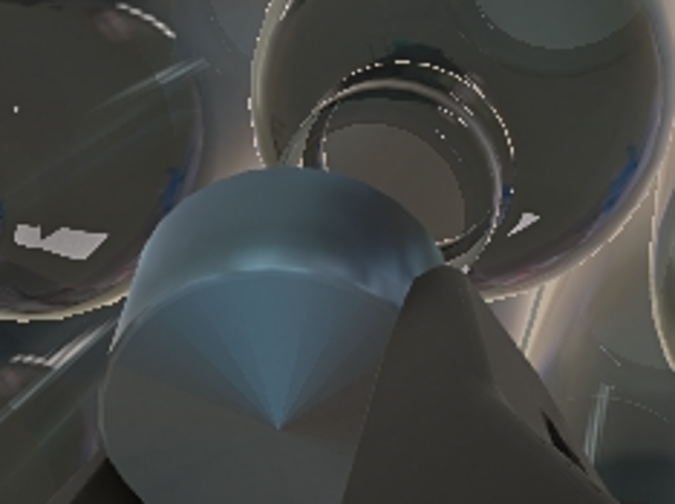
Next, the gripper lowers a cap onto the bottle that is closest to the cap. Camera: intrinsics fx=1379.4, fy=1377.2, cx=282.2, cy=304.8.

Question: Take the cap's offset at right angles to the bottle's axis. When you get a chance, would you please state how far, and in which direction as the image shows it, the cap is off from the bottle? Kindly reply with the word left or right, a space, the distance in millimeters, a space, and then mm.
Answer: right 0.6 mm

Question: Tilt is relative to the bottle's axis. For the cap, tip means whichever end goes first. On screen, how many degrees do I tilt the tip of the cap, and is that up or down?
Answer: 9°, down

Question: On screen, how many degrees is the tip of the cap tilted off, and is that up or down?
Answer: 9°, up

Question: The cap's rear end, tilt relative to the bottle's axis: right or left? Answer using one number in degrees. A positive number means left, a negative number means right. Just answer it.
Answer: -12

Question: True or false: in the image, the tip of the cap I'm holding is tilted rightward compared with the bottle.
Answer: False

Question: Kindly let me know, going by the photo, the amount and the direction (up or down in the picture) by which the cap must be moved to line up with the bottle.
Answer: Down, 2.2 mm

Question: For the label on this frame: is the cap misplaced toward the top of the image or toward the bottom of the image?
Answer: Top
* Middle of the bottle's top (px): [374, 212]
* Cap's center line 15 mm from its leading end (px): [280, 414]
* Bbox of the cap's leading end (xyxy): [132, 166, 456, 443]
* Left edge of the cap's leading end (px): [132, 313]
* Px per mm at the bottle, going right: 8.9
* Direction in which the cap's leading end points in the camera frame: [0.07, -0.51, 0.85]
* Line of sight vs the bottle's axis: 21 degrees
